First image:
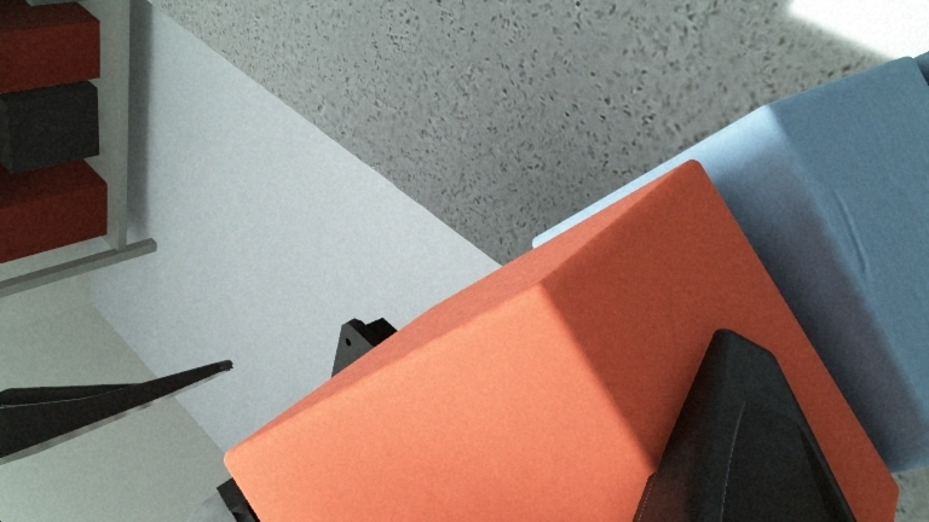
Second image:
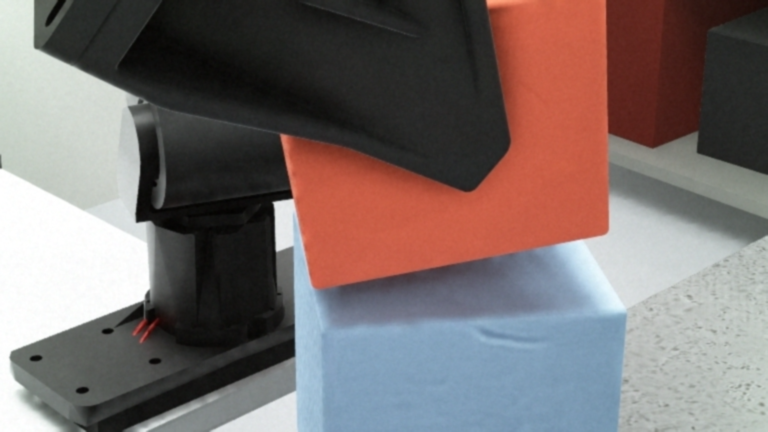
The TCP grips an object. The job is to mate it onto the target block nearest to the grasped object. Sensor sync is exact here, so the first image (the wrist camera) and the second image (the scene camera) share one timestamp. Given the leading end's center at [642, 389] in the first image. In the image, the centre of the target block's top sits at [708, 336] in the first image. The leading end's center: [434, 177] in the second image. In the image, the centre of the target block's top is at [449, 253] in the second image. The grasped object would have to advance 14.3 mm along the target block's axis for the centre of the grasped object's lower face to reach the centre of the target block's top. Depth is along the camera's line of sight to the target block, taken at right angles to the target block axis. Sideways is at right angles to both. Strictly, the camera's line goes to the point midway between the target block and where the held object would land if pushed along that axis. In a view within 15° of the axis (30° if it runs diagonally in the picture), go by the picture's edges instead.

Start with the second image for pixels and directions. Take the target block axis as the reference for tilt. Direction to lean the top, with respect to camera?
Away from the camera.

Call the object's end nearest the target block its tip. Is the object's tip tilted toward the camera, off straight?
No.

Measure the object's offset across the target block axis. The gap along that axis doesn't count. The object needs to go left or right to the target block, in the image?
Right

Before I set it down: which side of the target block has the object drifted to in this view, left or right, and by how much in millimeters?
Left, 3.3 millimeters

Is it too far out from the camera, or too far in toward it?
Too far out from the camera, 4.6 mm.

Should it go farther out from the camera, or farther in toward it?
Farther in toward the camera, 4.6 mm.

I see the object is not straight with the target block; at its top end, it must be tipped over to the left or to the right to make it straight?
It must be tipped to the right.

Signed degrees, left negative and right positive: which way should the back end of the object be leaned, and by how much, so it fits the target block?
+5°

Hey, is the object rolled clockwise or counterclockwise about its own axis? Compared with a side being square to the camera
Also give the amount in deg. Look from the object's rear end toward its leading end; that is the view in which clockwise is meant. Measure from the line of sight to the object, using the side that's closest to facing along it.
counterclockwise, 8°
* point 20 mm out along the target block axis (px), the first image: [637, 381]
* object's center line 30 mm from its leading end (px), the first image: [568, 488]
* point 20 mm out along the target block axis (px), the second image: [451, 159]
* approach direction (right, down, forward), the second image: [-0.01, 0.91, 0.41]
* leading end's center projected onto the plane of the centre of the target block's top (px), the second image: [432, 243]
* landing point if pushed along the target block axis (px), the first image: [691, 357]

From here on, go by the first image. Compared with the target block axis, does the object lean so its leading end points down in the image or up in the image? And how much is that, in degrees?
up, 10°

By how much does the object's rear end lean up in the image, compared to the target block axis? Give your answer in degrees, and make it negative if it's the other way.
-10
